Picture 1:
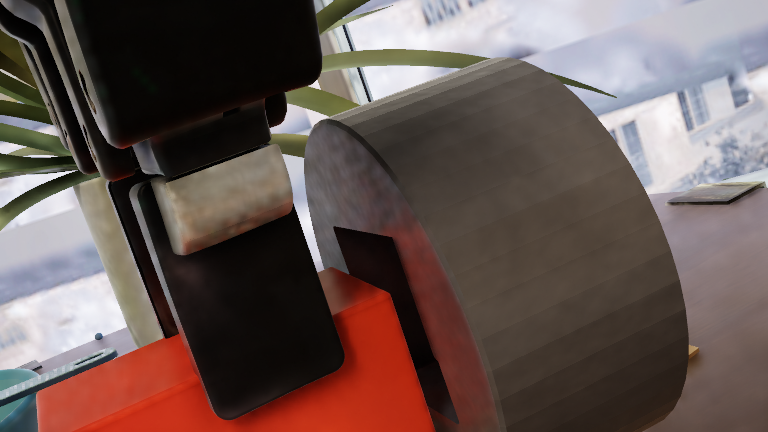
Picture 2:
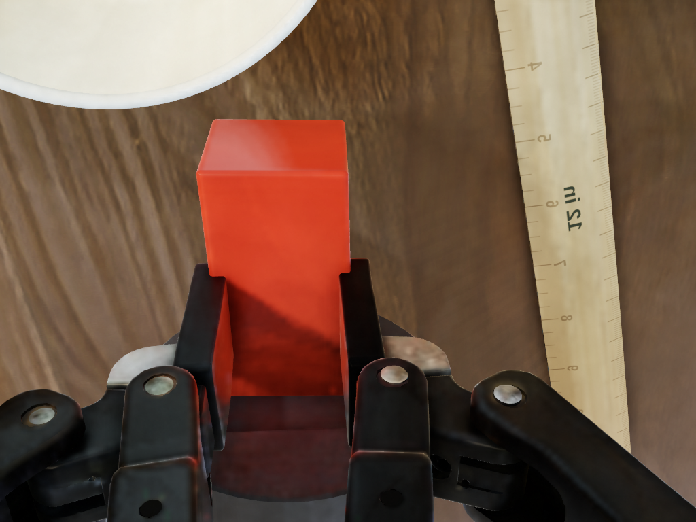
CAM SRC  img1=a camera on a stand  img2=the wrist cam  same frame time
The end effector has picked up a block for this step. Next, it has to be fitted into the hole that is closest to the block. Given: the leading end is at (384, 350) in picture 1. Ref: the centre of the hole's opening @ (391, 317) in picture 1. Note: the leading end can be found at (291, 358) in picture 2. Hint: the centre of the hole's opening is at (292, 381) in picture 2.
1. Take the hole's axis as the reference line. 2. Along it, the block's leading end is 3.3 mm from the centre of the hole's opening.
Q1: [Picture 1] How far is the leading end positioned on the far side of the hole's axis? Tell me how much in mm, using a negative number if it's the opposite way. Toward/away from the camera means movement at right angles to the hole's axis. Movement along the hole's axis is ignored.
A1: 1.3
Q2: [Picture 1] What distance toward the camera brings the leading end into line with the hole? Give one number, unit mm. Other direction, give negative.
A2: 1.3
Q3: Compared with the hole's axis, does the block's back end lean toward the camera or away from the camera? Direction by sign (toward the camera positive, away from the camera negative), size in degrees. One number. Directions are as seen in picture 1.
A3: 1
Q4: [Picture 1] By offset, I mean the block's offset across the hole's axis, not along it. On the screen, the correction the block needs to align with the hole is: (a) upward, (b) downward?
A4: (a) upward
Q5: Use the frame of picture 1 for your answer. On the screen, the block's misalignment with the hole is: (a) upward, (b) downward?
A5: (b) downward
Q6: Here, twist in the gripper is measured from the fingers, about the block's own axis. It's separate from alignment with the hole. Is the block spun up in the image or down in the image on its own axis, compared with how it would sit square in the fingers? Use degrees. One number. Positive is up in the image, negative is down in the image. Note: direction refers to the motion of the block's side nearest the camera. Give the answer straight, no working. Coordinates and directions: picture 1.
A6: -2
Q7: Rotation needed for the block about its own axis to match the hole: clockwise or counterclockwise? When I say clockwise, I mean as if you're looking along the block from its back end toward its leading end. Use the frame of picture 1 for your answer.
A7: counterclockwise
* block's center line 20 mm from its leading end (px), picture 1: (281, 397)
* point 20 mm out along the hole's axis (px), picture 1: (288, 363)
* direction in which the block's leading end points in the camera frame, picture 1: [0.88, -0.36, 0.31]
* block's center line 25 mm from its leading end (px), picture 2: (288, 272)
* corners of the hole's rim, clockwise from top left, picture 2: (223, 342), (356, 338), (370, 426), (216, 432)
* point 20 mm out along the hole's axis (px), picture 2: (291, 313)
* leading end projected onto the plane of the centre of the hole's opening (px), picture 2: (291, 369)
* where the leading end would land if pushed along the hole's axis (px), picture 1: (400, 343)
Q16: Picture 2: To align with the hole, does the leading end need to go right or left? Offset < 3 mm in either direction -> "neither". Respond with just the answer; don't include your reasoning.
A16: neither
